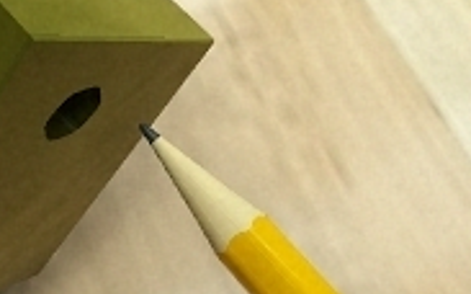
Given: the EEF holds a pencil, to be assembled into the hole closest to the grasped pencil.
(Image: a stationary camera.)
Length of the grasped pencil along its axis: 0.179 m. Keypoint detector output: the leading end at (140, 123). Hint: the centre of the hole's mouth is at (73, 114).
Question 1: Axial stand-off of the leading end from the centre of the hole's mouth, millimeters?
6.2 mm
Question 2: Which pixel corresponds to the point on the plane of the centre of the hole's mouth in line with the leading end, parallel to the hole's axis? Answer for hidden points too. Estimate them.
(108, 89)
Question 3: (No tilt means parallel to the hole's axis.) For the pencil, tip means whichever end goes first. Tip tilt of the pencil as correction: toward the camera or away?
As correction, the tip should be tilted 3.5° away from the camera.
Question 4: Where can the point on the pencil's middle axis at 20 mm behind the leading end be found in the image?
(251, 247)
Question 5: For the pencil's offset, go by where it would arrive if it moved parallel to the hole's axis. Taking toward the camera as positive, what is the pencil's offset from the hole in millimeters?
-1.8 mm
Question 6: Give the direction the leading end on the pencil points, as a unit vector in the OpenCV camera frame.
[-0.64, -0.71, 0.30]
